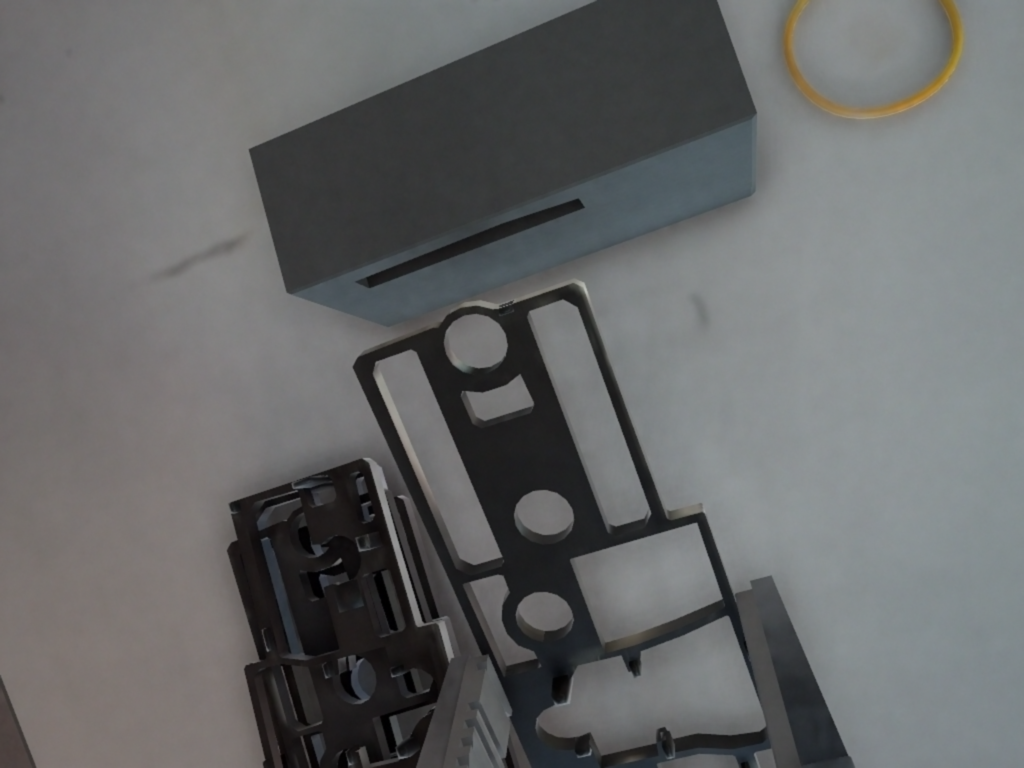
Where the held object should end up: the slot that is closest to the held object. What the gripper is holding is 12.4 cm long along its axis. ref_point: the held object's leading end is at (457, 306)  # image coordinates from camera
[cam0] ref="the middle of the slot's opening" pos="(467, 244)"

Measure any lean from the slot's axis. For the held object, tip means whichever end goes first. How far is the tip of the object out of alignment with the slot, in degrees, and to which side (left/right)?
5 degrees, left
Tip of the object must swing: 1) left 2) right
2
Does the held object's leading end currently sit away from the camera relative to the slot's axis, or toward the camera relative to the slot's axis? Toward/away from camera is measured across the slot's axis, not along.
toward
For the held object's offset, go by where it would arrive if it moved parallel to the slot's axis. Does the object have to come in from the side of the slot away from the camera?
No
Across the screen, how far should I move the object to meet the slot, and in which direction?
4.4 mm to the right
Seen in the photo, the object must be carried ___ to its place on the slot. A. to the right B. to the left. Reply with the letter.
A
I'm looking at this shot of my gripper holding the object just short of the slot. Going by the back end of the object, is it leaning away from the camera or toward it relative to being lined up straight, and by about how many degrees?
Away from the camera, 23°
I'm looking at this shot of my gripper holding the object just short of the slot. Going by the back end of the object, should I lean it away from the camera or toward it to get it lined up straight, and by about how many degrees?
Toward the camera, 23°
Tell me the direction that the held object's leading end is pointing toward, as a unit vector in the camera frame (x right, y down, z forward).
[-0.36, -0.90, -0.26]
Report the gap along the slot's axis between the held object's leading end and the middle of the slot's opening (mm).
14.5
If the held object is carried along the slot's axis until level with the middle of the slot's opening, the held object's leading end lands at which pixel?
(432, 220)
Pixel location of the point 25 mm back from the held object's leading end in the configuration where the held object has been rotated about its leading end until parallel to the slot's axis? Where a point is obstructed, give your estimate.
(503, 462)
